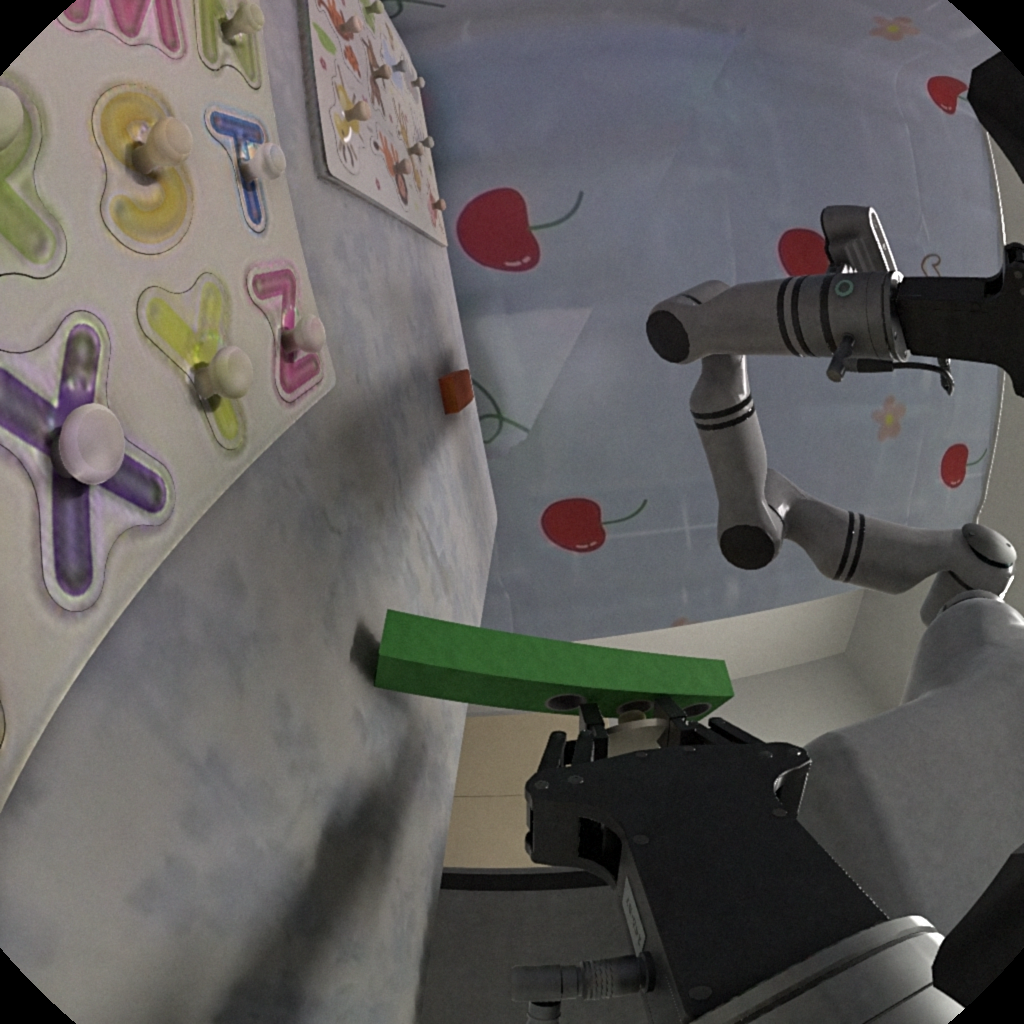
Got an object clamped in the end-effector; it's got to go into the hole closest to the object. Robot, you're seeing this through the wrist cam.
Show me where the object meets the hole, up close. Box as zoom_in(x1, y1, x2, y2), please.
zoom_in(580, 680, 680, 780)
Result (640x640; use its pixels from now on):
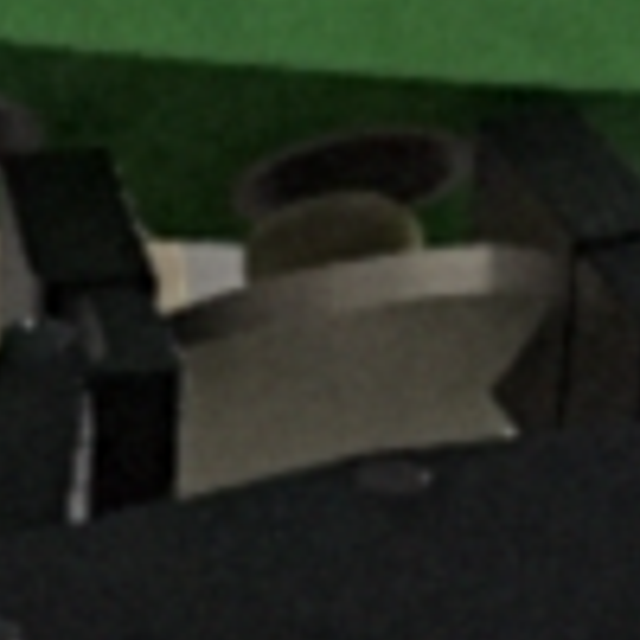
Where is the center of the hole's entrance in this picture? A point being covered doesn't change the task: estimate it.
(352, 180)
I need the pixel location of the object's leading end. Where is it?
(324, 209)
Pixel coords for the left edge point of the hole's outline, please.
(246, 199)
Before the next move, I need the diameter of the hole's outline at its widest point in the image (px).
216 px
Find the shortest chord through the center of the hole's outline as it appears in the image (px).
79 px
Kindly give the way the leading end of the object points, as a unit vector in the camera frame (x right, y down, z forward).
[-0.01, -0.67, 0.74]
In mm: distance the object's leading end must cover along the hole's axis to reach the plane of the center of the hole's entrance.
3 mm
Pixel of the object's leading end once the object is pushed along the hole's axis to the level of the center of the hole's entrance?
(319, 175)
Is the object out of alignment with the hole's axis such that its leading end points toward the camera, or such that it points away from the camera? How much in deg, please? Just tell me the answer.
Toward, 0.1°
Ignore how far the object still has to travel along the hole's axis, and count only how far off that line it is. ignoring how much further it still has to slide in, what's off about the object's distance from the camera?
it's too close
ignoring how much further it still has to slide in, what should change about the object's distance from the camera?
make it farther
